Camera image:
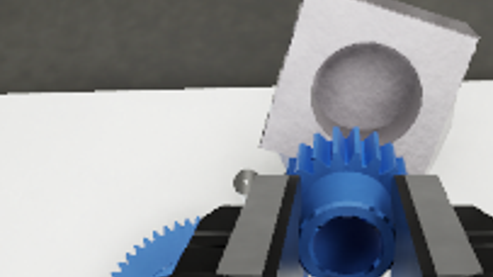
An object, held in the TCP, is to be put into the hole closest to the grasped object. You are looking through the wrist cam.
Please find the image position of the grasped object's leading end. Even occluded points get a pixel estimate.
[346, 184]
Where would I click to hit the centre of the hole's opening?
[366, 97]
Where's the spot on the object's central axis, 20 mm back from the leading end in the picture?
[347, 246]
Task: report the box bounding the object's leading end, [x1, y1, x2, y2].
[282, 126, 409, 238]
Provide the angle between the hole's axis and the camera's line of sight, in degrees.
17°
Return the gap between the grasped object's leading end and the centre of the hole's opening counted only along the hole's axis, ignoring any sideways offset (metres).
0.0281 m
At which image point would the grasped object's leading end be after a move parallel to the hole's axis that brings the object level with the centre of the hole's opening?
[343, 131]
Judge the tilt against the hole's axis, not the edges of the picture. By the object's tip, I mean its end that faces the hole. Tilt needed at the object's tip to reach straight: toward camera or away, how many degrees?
Away, 4°
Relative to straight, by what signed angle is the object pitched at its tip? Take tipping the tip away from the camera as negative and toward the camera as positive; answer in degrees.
+4°
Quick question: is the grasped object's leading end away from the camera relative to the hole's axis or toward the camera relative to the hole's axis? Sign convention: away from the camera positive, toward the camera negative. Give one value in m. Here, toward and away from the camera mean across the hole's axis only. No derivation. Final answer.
0.0070
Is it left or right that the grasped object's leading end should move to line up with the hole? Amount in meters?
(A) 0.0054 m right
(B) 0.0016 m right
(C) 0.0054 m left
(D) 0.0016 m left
A
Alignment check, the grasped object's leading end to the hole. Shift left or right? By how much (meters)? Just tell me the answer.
Right, 0.0054 m
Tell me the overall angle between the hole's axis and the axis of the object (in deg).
4°
